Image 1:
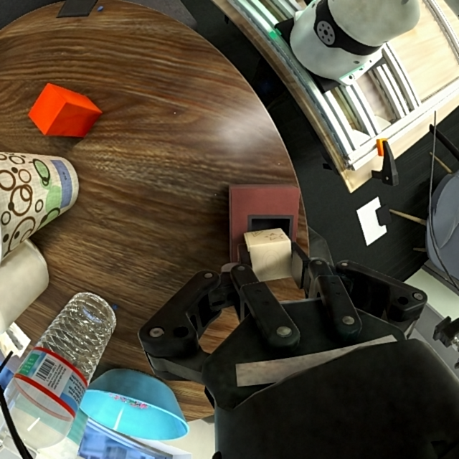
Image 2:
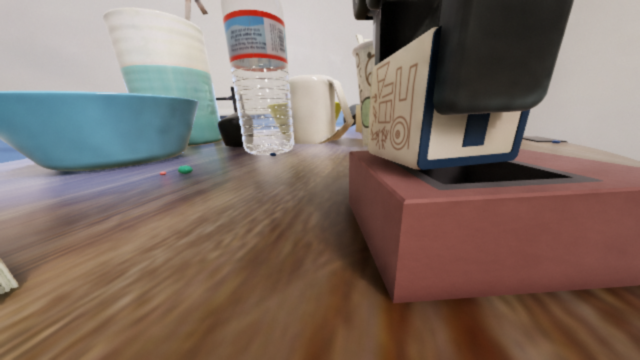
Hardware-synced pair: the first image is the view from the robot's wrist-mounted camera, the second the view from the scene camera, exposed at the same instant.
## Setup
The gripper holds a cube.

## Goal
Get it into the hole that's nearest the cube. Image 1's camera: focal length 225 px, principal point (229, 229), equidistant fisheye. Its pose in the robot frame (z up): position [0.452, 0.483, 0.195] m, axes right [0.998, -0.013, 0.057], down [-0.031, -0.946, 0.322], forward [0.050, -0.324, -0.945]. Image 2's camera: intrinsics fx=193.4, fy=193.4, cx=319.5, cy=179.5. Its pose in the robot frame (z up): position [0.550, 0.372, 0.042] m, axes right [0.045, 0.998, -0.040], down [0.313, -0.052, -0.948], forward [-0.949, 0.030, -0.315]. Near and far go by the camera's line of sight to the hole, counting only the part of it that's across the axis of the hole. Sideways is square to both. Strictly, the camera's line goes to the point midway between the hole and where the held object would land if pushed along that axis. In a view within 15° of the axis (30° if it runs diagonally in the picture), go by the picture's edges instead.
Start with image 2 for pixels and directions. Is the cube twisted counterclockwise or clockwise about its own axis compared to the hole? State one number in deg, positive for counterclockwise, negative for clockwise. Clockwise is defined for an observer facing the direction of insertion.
+8
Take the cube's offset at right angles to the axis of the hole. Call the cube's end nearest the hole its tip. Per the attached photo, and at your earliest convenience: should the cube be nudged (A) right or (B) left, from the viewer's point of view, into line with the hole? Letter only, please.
A
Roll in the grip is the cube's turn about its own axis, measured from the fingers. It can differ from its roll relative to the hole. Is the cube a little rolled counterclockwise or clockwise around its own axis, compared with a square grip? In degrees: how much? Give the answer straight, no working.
Counterclockwise, 7°
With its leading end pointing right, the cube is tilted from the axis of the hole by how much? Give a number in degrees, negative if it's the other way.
+1
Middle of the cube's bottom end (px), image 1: (264, 246)
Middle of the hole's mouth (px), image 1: (270, 236)
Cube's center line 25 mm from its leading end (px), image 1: (270, 260)
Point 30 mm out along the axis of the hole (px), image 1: (279, 251)
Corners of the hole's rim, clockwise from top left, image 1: (251, 218), (290, 217), (287, 253), (250, 255)
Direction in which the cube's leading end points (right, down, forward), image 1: [-0.03, -0.33, 0.94]
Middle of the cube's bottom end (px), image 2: (427, 156)
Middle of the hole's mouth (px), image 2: (460, 164)
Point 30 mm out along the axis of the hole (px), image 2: (482, 52)
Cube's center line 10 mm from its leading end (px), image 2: (431, 124)
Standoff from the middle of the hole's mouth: 2 mm
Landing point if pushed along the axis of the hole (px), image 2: (426, 162)
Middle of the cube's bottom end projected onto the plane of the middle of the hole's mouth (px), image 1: (263, 245)
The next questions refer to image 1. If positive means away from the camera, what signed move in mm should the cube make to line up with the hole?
-4 mm
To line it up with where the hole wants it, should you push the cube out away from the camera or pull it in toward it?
Pull in
